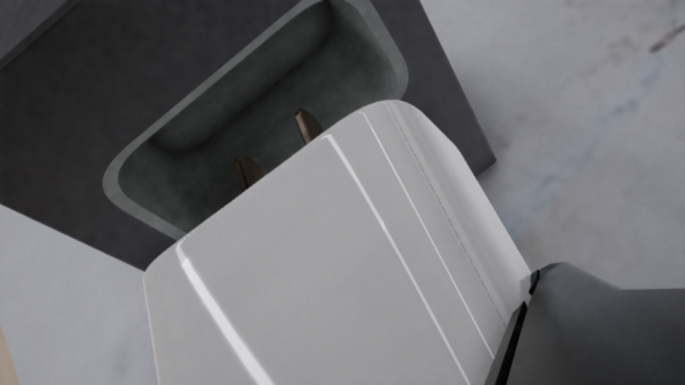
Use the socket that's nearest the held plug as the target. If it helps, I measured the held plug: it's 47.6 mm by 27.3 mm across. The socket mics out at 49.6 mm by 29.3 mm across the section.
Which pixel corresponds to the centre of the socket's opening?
(266,132)

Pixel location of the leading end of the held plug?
(274,136)

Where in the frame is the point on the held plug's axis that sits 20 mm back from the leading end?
(310,236)

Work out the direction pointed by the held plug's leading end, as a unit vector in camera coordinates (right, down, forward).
[-0.32, -0.78, 0.54]

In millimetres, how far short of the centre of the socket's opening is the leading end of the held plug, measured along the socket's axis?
6.2 mm

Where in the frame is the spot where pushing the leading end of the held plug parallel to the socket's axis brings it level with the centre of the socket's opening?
(261,115)

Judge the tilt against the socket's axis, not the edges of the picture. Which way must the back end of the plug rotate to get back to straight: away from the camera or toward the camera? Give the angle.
Toward the camera, 5.7°

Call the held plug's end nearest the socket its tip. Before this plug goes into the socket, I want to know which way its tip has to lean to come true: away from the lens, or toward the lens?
Away from the lens

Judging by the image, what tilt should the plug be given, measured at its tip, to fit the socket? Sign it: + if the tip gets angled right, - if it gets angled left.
-9.0°

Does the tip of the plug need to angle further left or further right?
Further left

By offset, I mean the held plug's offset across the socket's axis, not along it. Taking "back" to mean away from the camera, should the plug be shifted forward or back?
back

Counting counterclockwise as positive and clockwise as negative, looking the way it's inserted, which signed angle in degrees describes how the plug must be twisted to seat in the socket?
-8.2°

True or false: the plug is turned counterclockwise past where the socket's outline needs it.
True

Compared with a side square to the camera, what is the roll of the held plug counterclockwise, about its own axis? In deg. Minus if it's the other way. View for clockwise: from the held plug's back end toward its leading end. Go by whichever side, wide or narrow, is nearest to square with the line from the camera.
27.2

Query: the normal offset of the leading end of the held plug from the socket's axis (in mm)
4.0
